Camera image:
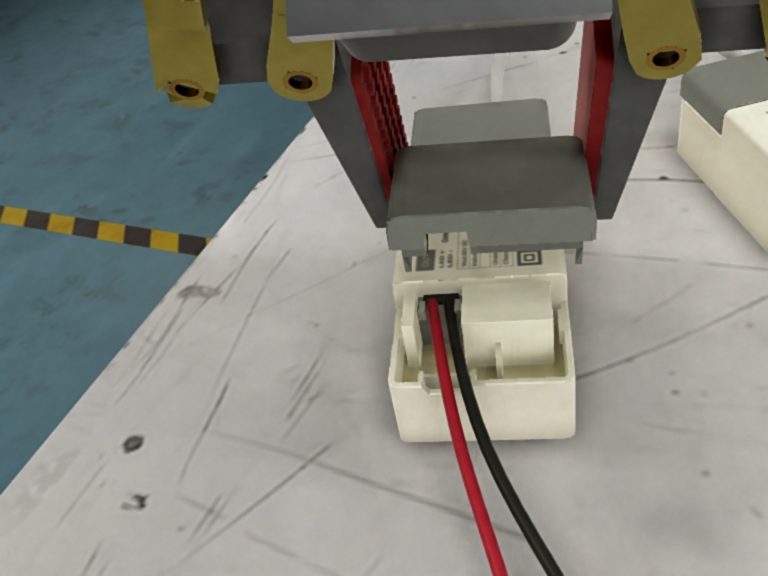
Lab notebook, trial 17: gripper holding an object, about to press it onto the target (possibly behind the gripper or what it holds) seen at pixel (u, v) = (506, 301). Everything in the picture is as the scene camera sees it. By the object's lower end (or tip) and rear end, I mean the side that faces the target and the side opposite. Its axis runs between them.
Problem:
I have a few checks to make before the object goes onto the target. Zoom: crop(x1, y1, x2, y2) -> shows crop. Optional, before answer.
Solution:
crop(330, 70, 600, 340)
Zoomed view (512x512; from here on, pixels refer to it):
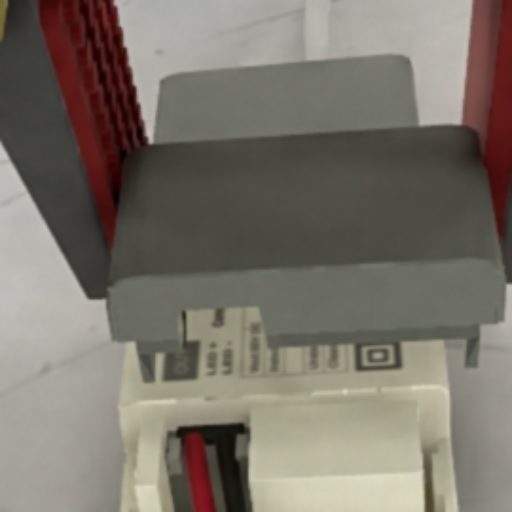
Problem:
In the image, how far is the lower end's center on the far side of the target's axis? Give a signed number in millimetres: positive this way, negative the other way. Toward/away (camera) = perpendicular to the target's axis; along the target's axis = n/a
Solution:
+3.3
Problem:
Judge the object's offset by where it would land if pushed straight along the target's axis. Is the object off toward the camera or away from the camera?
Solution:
away from the camera
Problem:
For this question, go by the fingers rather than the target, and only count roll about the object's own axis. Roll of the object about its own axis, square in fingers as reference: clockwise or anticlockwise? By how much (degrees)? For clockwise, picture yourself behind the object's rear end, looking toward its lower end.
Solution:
Anticlockwise, 1 deg
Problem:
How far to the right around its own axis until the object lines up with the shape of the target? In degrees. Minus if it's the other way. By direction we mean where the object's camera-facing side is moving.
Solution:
0
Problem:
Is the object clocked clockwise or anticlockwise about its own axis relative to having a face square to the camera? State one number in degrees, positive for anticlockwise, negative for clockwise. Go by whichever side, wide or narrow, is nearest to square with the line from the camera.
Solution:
-1
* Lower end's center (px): (307, 317)
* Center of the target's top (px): (334, 439)
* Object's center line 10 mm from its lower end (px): (302, 245)
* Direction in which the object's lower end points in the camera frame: [0.13, 0.74, 0.66]
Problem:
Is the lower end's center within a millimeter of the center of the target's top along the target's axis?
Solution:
No
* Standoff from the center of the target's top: 15.9 mm
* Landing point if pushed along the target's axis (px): (316, 421)
